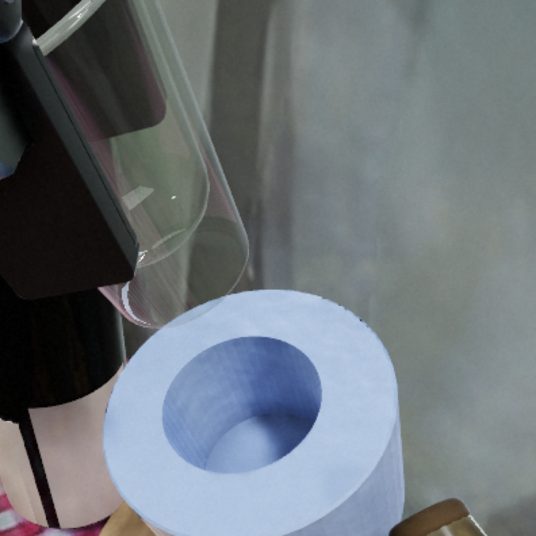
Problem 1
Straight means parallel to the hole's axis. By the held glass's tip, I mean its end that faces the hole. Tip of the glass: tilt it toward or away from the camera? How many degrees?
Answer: Away, 3°
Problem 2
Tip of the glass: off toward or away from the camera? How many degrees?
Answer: Toward, 3°
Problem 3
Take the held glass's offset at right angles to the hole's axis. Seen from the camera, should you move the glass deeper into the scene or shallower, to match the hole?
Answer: Shallower
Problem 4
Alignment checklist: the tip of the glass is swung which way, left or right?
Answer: right
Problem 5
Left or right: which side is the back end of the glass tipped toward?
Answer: Left
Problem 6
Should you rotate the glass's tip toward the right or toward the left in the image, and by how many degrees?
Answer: Toward the left, 7°
